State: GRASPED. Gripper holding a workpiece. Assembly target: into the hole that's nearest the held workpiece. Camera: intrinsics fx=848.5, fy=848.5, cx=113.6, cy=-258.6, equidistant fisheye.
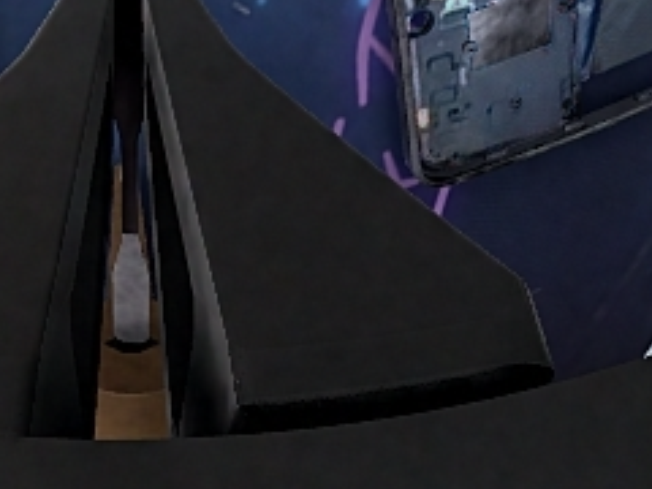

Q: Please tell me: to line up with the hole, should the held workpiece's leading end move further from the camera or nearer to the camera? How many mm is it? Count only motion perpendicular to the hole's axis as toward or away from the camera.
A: nearer, 0.2 mm

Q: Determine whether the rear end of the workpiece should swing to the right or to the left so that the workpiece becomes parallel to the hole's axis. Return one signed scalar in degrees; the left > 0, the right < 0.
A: 0

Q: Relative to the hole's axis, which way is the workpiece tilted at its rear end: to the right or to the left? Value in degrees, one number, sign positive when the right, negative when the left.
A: 0
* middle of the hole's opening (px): (131, 343)
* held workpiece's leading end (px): (131, 341)
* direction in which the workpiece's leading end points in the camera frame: [0.01, 1.00, 0.06]
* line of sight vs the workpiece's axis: 46 degrees

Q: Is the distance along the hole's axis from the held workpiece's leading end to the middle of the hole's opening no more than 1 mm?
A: yes
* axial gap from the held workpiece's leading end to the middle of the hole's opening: 0.1 mm
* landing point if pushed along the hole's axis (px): (131, 342)
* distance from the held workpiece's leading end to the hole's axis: 0.2 mm
